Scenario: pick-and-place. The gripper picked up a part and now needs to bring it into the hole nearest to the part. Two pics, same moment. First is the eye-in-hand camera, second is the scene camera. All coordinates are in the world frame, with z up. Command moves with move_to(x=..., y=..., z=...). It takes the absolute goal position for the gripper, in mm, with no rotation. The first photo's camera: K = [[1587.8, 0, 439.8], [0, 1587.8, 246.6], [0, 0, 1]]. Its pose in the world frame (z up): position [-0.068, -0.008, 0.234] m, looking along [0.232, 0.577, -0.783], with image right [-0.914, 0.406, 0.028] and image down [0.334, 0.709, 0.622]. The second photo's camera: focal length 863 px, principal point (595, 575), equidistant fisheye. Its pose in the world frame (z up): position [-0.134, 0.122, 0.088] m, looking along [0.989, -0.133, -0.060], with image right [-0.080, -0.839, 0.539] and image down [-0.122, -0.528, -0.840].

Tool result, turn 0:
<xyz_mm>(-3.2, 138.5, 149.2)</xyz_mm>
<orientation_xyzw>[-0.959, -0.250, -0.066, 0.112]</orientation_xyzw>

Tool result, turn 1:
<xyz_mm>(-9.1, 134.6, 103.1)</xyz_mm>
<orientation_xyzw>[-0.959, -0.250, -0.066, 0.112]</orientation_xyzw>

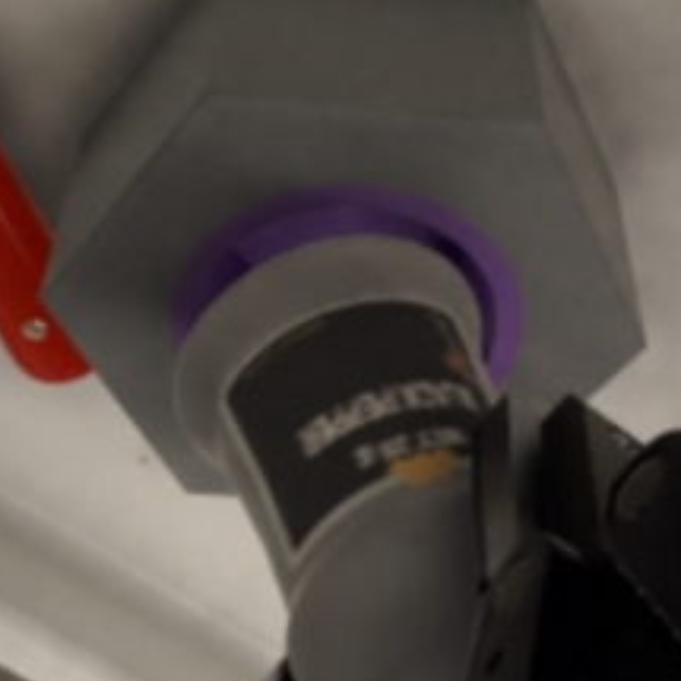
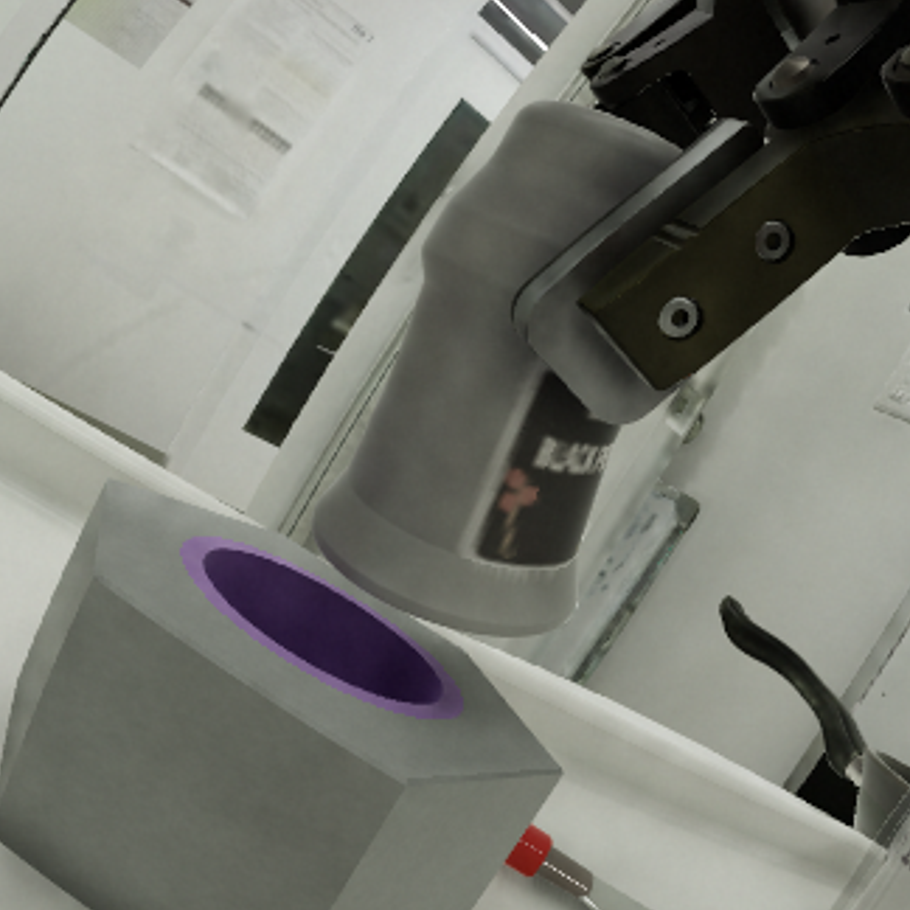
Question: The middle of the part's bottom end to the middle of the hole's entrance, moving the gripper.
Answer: move_to(x=-6.4, y=146.2, z=83.3)

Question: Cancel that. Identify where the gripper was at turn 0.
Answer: (-3.2, 138.5, 149.2)

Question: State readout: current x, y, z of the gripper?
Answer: (-9.1, 134.6, 103.1)

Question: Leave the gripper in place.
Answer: move_to(x=-9.1, y=134.6, z=103.1)
